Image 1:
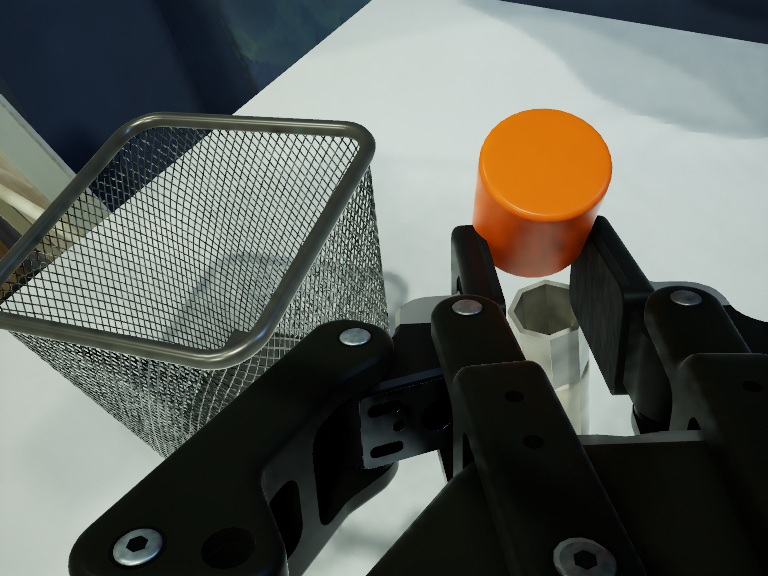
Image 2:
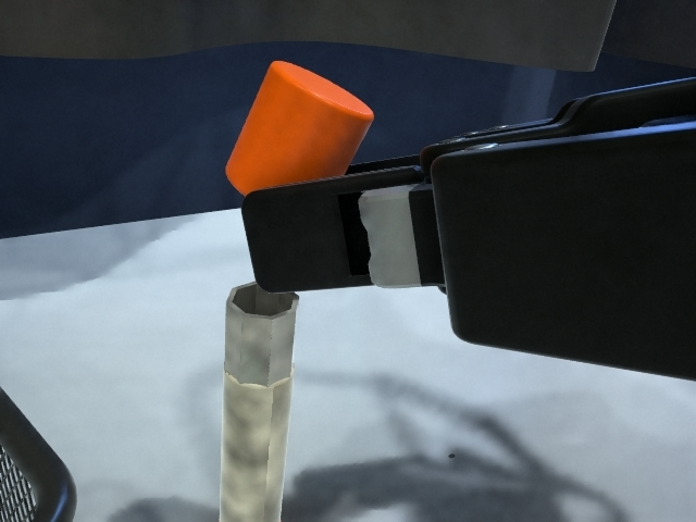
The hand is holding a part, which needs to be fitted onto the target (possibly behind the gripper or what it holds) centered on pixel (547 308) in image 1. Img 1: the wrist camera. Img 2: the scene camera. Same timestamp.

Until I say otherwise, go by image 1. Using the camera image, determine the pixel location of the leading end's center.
(528, 227)

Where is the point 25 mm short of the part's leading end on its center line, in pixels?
(544, 165)

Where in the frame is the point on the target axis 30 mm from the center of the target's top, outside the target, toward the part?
(539, 220)

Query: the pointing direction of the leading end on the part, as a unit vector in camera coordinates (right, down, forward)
[0.05, 0.39, 0.92]

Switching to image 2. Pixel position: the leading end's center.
(274, 192)

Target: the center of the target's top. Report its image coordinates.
(263, 298)

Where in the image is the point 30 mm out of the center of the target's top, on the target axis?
(268, 190)

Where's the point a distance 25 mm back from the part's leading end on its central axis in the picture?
(322, 93)

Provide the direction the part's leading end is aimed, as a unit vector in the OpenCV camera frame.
[-0.46, 0.80, 0.38]

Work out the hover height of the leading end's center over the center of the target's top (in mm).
31 mm

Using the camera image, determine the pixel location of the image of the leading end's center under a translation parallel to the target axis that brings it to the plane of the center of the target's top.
(268, 306)

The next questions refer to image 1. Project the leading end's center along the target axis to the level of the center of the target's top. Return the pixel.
(538, 318)

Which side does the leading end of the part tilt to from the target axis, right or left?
Left

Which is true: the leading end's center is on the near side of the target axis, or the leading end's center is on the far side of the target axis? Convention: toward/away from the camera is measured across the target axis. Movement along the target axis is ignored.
Near side

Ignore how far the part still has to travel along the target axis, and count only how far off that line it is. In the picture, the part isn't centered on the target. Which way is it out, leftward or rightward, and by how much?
Leftward, 2 mm

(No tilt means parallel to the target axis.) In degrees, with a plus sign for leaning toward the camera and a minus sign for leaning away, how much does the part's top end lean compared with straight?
+19°

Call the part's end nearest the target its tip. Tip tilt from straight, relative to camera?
19° away from the camera.
